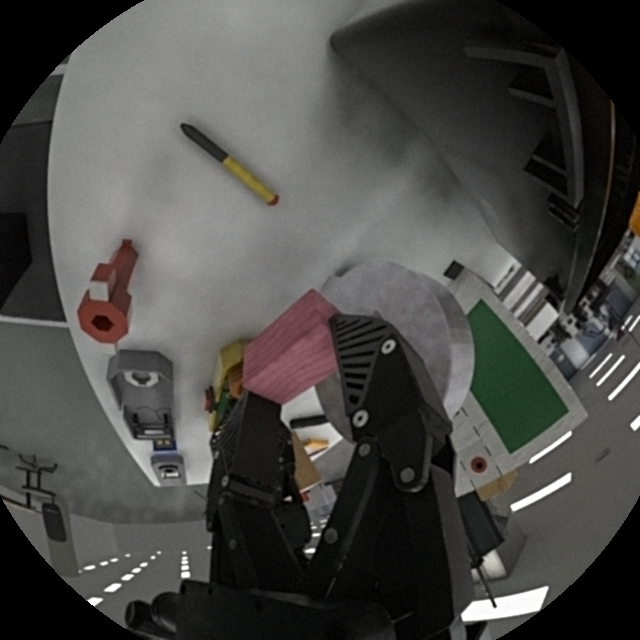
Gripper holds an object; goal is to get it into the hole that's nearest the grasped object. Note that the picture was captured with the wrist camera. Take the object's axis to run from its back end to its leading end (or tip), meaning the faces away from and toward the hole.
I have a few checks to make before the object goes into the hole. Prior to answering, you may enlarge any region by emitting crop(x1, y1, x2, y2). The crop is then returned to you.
crop(200, 200, 430, 430)
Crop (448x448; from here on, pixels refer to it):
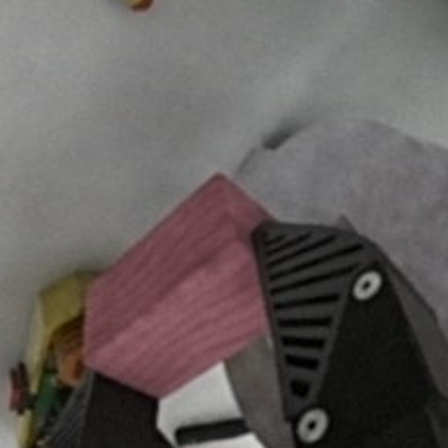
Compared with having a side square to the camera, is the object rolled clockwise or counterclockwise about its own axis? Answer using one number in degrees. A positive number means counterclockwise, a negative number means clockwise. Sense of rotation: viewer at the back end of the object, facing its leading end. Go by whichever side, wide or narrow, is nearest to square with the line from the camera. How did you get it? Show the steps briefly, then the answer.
Across its leading end, its midline runs from [159, 363] to [300, 260]
Square to the camera, that would run from [174, 398] to [274, 234]
So it's rolled about 34° clockwise
Answer: -34
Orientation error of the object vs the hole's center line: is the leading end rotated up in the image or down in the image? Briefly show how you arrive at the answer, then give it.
Leading end at [224, 316]
30 mm back along its center line: [156, 274]
If it were straight, that would be at [140, 317]
The difference has a component of 42.8 px up in the image
At about 3.37 px/mm, that's 42.8 / 3.37 = 12.7 mm
Its back end leans asin(12.7 / 30) = 25° that way, so its leading end points down in the image
Answer: Down
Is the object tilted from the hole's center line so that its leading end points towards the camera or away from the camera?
Away
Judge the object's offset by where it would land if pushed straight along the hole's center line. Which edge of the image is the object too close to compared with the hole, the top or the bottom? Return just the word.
bottom
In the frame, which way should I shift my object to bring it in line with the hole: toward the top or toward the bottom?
top
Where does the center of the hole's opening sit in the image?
[317, 306]
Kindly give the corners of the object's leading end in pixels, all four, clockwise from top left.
[156, 327], [287, 226], [316, 300], [163, 403]
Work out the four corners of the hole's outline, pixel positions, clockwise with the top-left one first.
[342, 211], [394, 285], [292, 391], [258, 322]
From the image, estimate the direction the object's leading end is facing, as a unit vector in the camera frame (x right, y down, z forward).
[0.66, 0.51, 0.56]
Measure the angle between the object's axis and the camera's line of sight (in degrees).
51 degrees
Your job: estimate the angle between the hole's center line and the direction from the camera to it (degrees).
46 degrees
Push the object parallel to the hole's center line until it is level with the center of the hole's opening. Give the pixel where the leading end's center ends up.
[314, 313]
